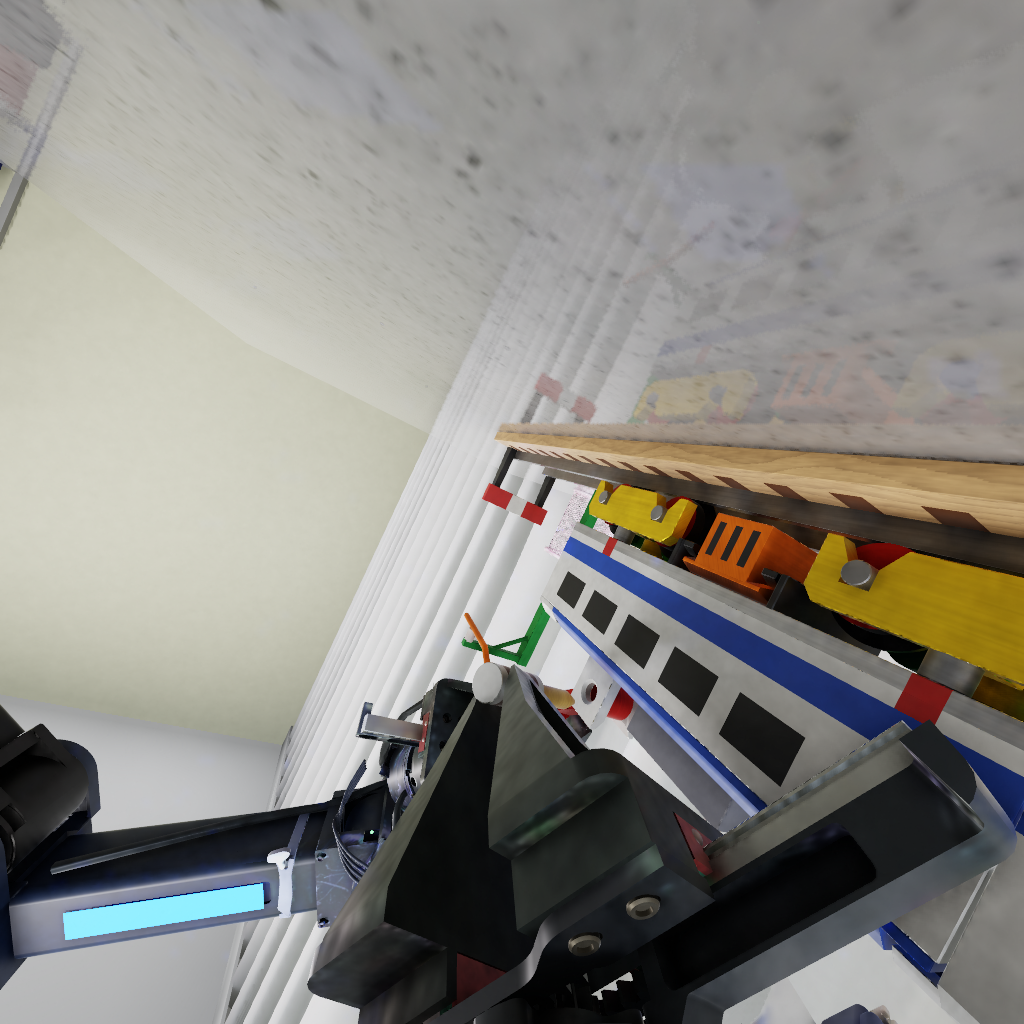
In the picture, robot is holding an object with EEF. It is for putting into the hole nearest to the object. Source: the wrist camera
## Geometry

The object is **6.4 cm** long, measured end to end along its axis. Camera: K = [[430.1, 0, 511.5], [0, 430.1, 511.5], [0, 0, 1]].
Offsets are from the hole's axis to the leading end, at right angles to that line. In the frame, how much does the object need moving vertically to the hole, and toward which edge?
6.3 mm, toward the top edge

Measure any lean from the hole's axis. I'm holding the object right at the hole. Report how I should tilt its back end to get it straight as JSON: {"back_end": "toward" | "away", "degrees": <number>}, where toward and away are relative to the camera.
{"back_end": "away", "degrees": 23.4}

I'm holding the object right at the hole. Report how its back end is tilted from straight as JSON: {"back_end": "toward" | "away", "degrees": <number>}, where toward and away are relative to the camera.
{"back_end": "toward", "degrees": 23.4}

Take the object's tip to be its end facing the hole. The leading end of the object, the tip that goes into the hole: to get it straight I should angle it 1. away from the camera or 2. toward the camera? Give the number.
2
